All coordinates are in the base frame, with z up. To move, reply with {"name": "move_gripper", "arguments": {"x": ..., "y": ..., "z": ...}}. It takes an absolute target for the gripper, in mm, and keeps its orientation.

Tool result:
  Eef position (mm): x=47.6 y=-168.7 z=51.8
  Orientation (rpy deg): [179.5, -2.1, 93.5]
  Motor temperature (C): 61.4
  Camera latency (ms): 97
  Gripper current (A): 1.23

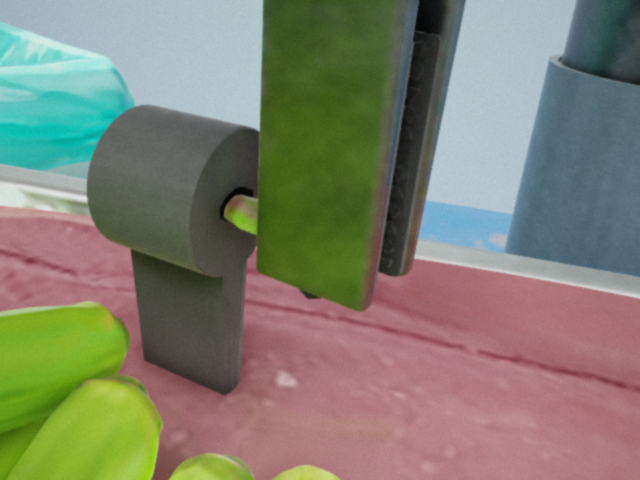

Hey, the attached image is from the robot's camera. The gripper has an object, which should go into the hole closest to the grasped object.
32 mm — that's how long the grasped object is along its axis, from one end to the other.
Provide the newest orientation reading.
[179.5, -2.1, 93.5]
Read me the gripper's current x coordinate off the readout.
47.6 mm
